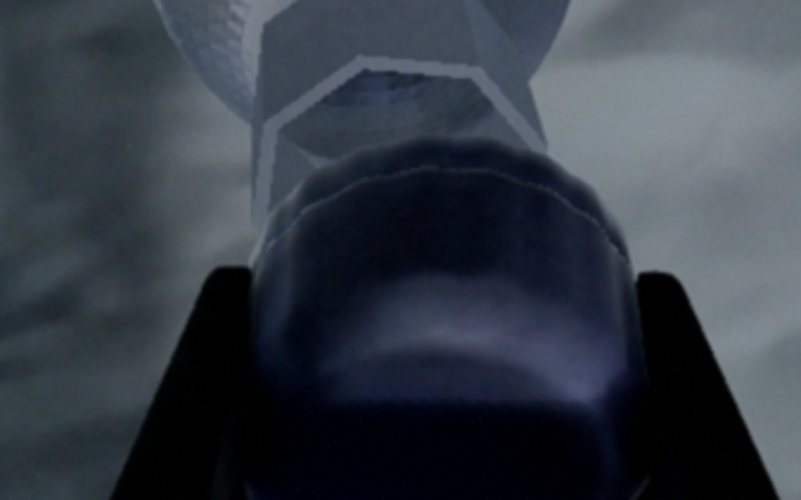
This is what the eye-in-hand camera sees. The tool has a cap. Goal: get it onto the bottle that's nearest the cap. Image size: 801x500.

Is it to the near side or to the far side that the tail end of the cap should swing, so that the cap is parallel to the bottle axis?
Near side
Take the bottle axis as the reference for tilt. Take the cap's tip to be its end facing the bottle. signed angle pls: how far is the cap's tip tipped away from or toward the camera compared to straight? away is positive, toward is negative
-5°
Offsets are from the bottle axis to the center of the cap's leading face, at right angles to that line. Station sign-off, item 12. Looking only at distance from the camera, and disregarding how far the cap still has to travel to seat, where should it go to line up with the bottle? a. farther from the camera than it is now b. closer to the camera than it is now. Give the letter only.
b
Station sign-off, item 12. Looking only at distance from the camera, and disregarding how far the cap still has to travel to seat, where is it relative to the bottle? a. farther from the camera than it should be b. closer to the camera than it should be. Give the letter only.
a
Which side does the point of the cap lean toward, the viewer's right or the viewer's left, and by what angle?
The viewer's right, 5°
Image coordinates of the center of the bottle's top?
(399, 185)
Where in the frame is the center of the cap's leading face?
(441, 274)
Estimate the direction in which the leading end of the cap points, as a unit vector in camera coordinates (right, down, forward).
[-0.02, -0.58, 0.81]
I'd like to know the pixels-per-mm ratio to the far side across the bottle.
8.8
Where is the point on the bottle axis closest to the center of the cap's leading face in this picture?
(409, 259)
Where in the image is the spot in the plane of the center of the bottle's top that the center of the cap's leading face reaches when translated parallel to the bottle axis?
(428, 200)
